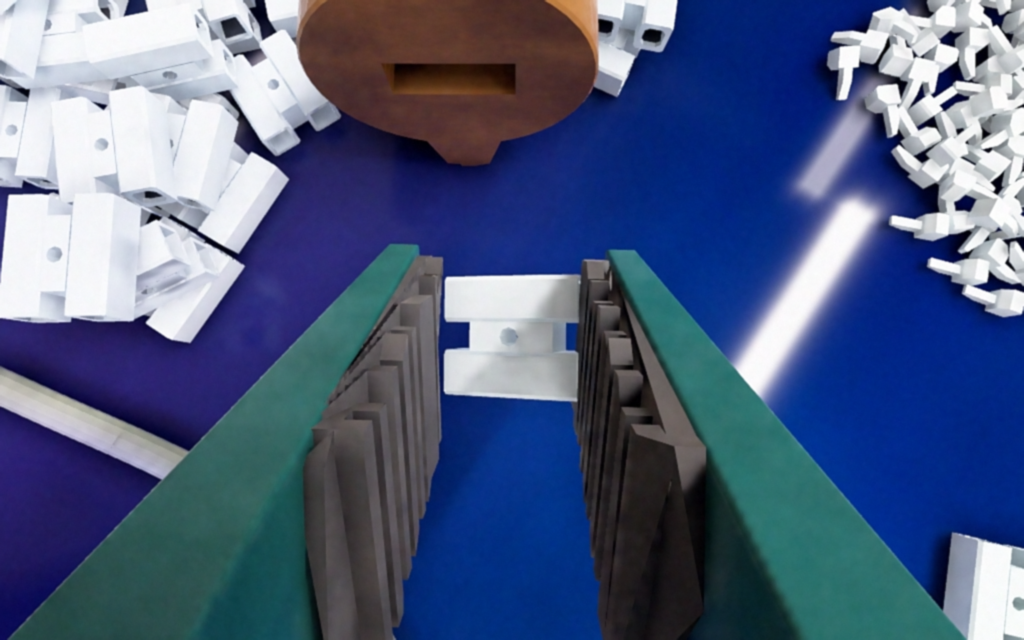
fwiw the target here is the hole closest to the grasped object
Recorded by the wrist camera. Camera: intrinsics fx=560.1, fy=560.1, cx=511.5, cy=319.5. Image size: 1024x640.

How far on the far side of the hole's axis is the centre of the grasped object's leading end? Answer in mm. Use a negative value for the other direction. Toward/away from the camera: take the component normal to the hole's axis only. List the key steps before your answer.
Leading end at (517, 277), hole at (451, 79)
Gap along the axis ≈ 34.7 mm
Pushed straight in, it lands at (518, 60)
Its miss has a component of 21.3 px toward the camera
Scale that way ≈ 3.57 px/mm
Offset = 21.3 / 3.57 = 6.0 mm
Answer: -6.0
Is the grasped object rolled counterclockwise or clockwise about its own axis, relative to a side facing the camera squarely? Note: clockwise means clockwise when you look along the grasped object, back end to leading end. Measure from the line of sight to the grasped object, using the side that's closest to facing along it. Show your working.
Across its leading end, its midline runs from (456, 278) to (583, 276)
Square to the camera, that would run from (450, 277) to (584, 278)
So it's rolled about 19° counterclockwise
Answer: Counterclockwise
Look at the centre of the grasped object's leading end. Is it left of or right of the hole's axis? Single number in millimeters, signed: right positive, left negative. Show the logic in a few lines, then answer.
Leading end at (517, 277), hole at (451, 79)
Gap along the axis ≈ 34.7 mm
Pushed straight in, it lands at (518, 60)
Its miss has a component of 66.5 px right
Scale that way ≈ 6.19 px/mm
Offset = 66.5 / 6.19 = 10.7 mm
Answer: +10.7
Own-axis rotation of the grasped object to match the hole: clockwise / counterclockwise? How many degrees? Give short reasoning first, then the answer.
Across its leading end, its midline runs from (456, 278) to (583, 276)
Matched to the hole, that would run from (450, 277) to (584, 278)
So it's rolled about 19° counterclockwise
Answer: Clockwise, 19°
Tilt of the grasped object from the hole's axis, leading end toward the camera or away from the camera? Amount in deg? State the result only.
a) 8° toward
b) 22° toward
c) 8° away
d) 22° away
a
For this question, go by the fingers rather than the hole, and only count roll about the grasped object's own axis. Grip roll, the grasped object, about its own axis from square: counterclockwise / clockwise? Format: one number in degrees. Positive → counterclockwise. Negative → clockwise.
+20
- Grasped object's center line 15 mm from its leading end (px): (516, 378)
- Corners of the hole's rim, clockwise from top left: (381, 63), (515, 63), (515, 94), (393, 94)
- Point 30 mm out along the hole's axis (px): (447, 255)
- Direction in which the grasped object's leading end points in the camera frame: [0.01, -1.00, 0.00]
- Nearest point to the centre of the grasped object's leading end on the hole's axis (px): (447, 284)
